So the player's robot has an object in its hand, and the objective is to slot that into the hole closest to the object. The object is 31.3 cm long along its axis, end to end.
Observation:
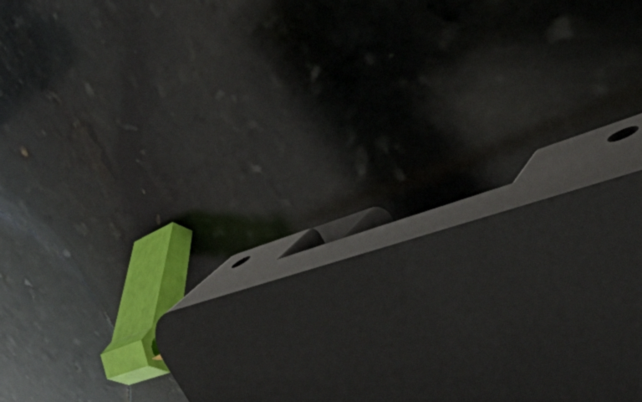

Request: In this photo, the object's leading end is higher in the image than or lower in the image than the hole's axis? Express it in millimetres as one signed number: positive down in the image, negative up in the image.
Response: 2.8
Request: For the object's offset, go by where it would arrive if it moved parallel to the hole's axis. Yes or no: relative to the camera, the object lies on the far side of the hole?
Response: No
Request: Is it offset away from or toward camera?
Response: Toward
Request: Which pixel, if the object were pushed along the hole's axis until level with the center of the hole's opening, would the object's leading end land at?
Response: [151, 359]
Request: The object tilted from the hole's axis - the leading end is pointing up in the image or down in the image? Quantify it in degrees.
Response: Can't tell exactly from this view: probably between 15.0° up and 20.0° down. A closer look or another angle would help.
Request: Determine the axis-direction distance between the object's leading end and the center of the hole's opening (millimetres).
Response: 1.0 mm
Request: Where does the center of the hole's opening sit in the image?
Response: [162, 347]
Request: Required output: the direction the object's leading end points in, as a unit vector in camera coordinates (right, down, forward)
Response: [-0.71, 0.27, 0.65]
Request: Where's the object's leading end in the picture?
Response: [152, 358]
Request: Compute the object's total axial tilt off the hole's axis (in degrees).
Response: 2.8°
